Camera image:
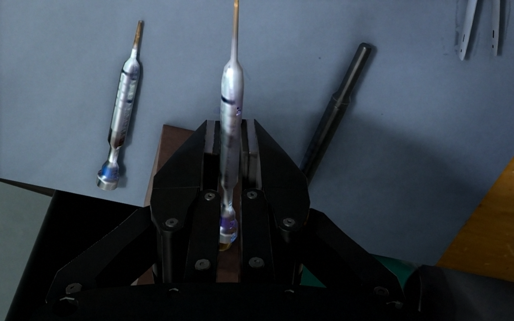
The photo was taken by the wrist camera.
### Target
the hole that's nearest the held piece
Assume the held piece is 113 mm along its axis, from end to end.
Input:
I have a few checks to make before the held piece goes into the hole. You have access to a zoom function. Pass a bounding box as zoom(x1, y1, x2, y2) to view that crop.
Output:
zoom(190, 170, 290, 270)
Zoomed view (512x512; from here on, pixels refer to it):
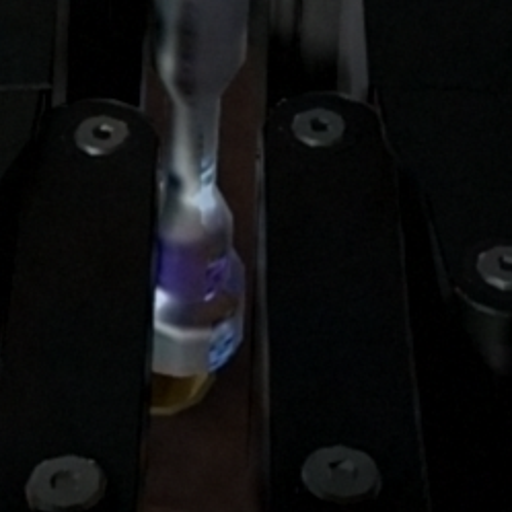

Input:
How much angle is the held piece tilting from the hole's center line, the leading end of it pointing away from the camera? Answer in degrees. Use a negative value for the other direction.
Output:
9

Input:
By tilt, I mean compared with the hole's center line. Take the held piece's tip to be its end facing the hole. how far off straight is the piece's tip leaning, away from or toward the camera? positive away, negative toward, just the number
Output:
+9°

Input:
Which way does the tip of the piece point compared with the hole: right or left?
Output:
Right

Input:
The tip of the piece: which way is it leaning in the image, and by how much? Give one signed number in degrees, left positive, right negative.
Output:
-12°

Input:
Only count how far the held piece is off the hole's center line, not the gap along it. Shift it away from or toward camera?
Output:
Toward

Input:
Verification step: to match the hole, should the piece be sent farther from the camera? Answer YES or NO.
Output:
NO

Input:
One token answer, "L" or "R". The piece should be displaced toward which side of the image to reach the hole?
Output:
L

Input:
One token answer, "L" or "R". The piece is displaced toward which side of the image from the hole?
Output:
R
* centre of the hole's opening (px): [135, 350]
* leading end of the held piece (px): [181, 327]
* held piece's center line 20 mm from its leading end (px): [187, 171]
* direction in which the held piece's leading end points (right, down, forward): [-0.07, 0.72, 0.69]
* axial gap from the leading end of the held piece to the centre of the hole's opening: 4 mm
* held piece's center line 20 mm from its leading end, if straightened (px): [245, 160]
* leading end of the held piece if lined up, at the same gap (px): [146, 321]
